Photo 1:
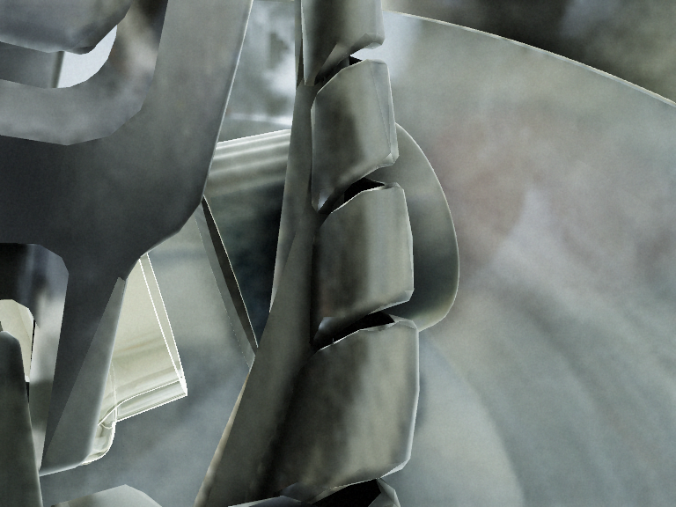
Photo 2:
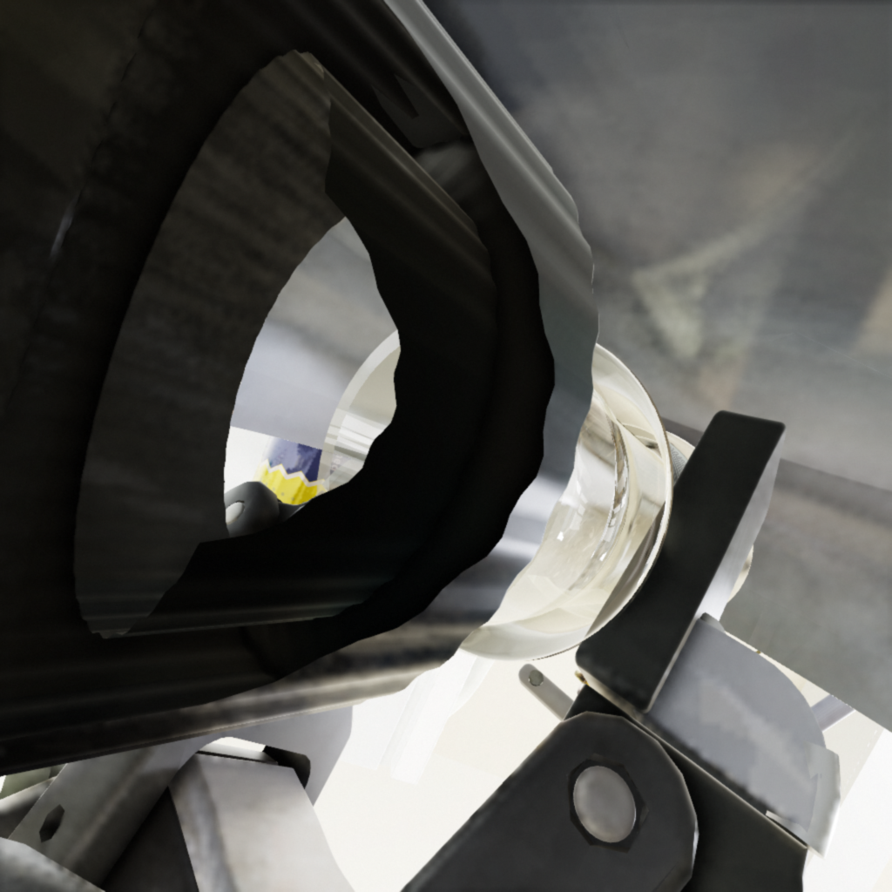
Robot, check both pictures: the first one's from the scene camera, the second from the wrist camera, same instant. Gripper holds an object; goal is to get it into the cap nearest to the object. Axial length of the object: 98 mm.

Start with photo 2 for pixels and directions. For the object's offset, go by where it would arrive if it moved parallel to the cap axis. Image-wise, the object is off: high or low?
Low
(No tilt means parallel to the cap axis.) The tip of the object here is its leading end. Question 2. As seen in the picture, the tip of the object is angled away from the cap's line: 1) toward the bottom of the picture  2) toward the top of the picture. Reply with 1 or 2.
2
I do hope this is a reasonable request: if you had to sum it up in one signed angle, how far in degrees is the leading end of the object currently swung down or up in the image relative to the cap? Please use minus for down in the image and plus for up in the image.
+1.6°
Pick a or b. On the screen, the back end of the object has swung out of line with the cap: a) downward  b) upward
a
